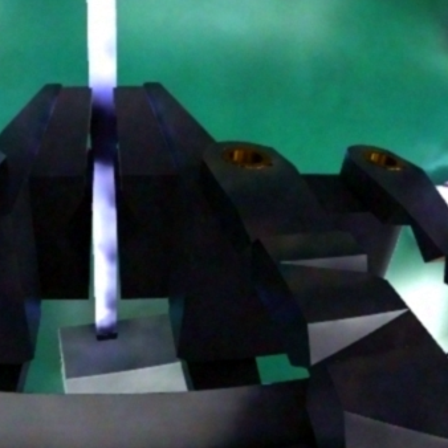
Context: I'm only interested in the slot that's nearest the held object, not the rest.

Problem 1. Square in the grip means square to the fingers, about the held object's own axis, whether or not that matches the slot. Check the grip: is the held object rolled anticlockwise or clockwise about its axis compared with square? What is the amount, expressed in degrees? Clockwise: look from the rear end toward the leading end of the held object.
0 degrees
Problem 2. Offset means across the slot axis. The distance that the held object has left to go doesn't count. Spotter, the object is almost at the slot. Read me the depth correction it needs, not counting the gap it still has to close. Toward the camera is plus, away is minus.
+2 mm
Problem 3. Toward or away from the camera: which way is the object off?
Away from the camera
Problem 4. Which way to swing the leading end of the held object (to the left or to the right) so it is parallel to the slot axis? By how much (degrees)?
1 degree left
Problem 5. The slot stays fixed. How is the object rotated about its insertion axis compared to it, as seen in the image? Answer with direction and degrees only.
clockwise 10 degrees
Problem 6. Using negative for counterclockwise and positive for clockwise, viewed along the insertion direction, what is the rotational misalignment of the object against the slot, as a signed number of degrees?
+10°
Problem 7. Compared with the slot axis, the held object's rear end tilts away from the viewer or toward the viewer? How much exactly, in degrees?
0 degrees
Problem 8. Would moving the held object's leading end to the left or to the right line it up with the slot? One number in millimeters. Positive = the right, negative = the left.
0
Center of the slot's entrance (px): (107, 336)
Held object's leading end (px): (106, 329)
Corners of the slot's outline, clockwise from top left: (96, 335), (117, 332), (119, 338), (97, 341)
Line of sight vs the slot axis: 44 degrees
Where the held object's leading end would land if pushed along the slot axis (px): (106, 333)
